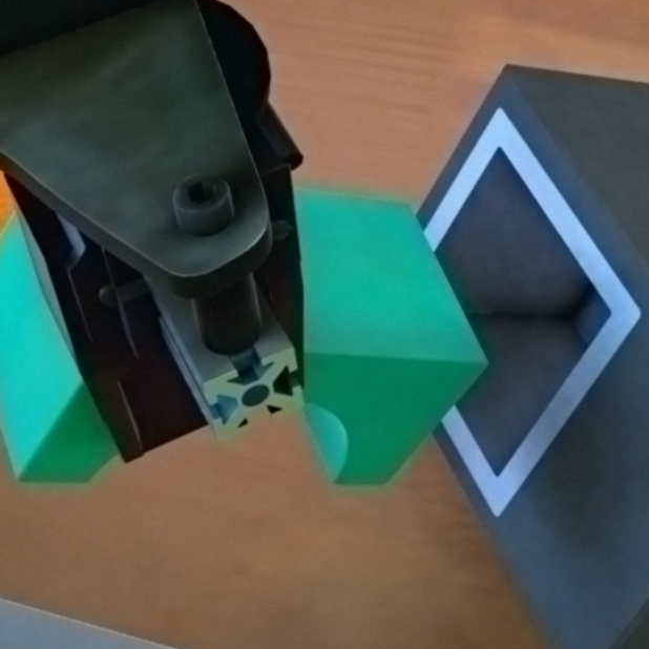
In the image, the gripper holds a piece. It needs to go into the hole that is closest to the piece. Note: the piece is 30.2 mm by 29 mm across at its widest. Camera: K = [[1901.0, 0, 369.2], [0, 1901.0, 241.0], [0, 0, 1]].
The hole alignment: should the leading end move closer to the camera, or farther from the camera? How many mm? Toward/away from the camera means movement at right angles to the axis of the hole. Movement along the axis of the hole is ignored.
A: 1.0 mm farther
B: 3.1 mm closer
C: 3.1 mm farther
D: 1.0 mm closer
B

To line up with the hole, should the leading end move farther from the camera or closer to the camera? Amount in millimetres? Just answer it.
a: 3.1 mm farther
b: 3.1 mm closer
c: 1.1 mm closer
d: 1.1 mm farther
b

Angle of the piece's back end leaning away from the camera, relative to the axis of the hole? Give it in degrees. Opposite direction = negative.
-2

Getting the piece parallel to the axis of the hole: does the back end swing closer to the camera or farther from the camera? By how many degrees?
2 degrees farther

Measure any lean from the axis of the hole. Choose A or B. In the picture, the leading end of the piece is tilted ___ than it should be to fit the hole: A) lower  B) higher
A

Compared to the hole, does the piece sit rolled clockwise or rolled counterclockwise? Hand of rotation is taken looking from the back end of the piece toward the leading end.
Clockwise

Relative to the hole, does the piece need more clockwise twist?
No.

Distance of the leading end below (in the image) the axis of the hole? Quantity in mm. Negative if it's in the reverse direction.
+5.4

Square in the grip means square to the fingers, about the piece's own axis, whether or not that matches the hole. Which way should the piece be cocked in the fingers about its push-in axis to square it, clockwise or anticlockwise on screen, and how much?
anticlockwise, 8°

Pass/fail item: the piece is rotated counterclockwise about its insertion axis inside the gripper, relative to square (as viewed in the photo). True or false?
False

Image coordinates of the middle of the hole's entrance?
(498,310)

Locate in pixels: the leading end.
(398,343)

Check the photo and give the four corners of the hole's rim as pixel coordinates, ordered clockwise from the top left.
(499,144), (612,313), (497,478), (399,308)

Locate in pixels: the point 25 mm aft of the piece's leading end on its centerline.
(257,334)

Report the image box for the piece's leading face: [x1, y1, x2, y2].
[315, 201, 492, 486]

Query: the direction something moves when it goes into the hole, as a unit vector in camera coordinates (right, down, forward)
[0.81, 0.05, 0.58]

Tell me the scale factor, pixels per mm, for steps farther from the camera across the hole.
4.2

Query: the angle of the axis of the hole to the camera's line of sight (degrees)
51

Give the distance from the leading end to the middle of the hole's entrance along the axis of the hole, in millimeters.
16.0

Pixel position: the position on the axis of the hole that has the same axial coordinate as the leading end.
(412,307)

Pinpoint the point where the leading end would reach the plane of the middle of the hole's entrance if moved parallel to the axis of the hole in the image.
(484,346)
